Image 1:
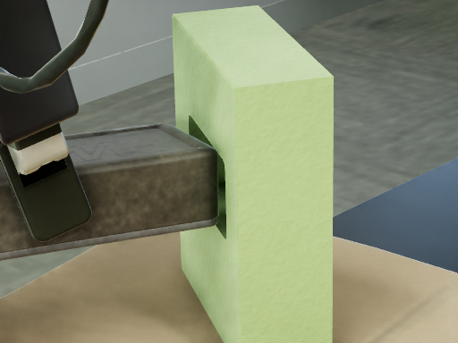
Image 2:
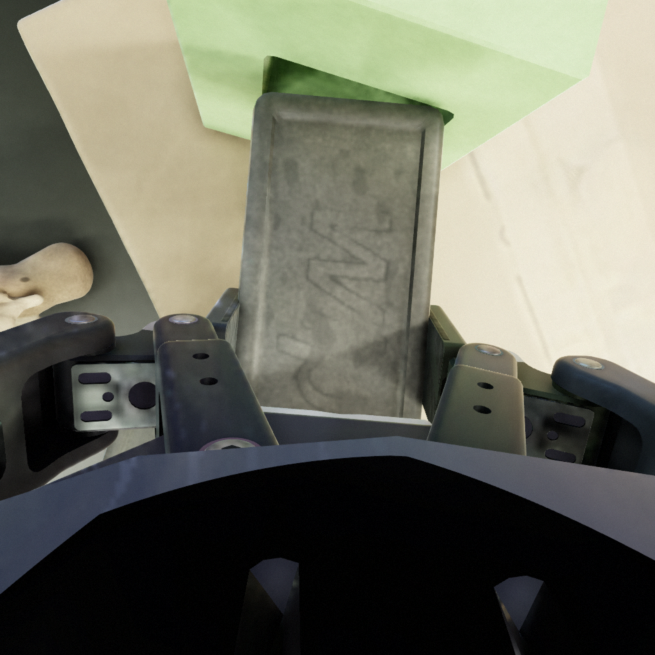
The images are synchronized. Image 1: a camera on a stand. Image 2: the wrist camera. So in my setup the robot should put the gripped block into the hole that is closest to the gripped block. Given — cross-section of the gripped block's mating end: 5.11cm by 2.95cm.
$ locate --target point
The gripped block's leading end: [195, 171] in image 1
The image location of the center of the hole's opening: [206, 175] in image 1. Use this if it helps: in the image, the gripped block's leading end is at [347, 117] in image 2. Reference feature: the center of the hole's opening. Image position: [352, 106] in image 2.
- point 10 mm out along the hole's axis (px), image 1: [181, 178]
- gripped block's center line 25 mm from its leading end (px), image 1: [133, 180]
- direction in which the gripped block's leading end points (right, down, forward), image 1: [0.91, -0.13, 0.39]
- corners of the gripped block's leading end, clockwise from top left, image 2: [260, 86], [442, 103], [419, 142], [269, 128]
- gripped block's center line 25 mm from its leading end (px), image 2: [341, 204]
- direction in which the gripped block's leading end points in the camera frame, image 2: [0.08, -1.00, -0.01]
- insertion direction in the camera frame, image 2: [0.23, -0.97, -0.03]
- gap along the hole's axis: 4.1 mm
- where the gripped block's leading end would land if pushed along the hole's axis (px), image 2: [351, 103]
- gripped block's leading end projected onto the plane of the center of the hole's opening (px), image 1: [206, 170]
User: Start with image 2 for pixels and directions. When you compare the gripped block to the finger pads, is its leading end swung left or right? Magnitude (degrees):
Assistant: 1° left
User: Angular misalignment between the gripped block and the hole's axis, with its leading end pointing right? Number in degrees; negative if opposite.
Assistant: -9
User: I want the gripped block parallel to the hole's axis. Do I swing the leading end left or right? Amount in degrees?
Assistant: 9° right
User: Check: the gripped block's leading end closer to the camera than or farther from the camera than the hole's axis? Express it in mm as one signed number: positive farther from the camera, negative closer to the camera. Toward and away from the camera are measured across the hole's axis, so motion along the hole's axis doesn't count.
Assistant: -1.8
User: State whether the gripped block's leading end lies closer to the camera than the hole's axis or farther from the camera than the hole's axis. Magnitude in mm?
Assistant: 1.8 mm closer
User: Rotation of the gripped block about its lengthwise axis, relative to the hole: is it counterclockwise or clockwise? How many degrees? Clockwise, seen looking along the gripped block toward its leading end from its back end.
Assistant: 7° counterclockwise
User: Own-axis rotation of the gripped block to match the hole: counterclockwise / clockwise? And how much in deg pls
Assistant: 7° clockwise
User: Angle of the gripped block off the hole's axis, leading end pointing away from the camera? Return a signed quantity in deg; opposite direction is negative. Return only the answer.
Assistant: 2
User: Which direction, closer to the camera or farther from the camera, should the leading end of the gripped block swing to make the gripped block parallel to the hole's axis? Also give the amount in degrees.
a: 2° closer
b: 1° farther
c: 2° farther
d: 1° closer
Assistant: a
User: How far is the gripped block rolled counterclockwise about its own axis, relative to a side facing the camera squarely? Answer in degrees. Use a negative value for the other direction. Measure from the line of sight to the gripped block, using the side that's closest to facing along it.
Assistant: -2
